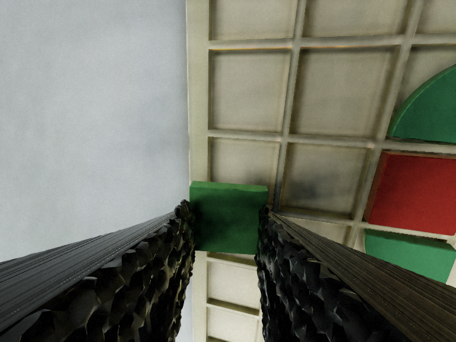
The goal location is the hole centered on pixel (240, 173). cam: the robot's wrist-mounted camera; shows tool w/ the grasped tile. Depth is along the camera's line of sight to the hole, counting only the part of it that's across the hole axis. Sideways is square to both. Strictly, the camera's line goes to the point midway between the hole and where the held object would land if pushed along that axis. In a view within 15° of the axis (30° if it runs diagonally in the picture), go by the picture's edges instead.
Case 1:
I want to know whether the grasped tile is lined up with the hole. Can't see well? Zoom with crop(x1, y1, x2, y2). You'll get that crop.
crop(140, 90, 370, 320)
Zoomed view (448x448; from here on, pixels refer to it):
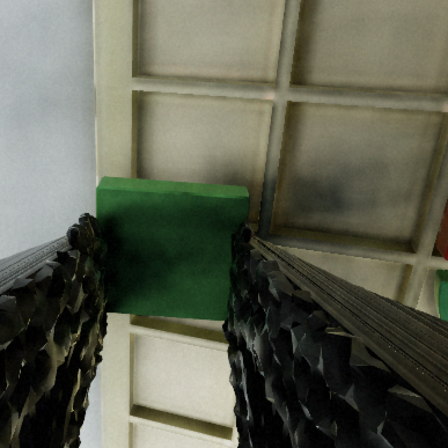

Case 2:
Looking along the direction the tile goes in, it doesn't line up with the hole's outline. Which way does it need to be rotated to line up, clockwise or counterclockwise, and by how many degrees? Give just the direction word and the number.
counterclockwise 1.8

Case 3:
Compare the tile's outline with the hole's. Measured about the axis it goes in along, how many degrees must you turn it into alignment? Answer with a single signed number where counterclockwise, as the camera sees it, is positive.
+1.8 degrees

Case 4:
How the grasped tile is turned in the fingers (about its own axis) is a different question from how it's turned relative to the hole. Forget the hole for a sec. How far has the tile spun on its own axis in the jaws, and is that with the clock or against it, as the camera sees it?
1.7 degrees with the clock

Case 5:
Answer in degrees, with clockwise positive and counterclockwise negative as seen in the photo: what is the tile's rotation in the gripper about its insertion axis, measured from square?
+1.7°

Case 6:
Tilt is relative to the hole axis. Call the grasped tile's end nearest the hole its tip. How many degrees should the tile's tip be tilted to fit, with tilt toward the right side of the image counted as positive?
11.3°

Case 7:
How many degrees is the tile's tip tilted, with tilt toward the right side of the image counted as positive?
-11.3°

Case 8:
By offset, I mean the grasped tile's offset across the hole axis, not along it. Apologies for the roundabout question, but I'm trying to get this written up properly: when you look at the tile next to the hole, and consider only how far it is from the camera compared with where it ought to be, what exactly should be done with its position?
Move it closer to the camera

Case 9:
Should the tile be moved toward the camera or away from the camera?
toward the camera
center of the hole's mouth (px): [195, 162]
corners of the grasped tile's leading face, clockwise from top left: [100, 175], [247, 185], [230, 305], [100, 296]
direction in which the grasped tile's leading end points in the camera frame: [0.03, -0.34, 0.94]
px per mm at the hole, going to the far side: 4.6
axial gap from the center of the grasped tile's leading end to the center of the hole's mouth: 11.3 mm
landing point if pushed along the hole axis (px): [182, 217]
